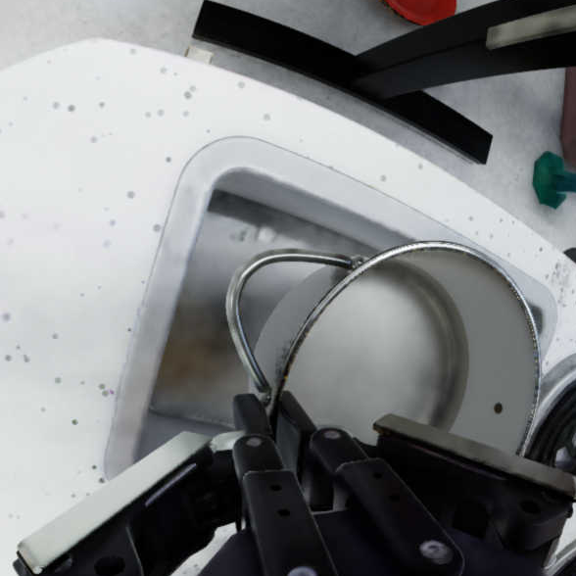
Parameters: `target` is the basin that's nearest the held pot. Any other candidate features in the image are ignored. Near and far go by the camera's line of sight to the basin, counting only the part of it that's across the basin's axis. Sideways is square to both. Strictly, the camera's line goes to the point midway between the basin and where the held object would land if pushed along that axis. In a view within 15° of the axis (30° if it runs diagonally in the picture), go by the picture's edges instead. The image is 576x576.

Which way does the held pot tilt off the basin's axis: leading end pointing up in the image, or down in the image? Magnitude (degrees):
6 deg down
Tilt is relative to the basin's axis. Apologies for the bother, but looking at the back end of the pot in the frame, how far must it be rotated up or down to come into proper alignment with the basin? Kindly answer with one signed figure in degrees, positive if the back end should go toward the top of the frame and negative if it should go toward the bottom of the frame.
-6°
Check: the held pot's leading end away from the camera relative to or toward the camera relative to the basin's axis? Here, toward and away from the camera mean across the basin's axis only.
toward
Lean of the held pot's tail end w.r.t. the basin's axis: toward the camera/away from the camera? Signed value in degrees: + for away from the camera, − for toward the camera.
-6
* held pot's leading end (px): [358, 376]
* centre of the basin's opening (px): [375, 390]
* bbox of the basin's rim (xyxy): [124, 159, 550, 521]
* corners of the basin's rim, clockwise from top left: [219, 159], [550, 315], [444, 521], [124, 483]
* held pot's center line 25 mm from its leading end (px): [384, 390]
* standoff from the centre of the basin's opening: 7.7 mm
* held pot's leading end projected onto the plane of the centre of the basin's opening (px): [351, 370]
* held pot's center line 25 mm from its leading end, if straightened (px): [383, 398]
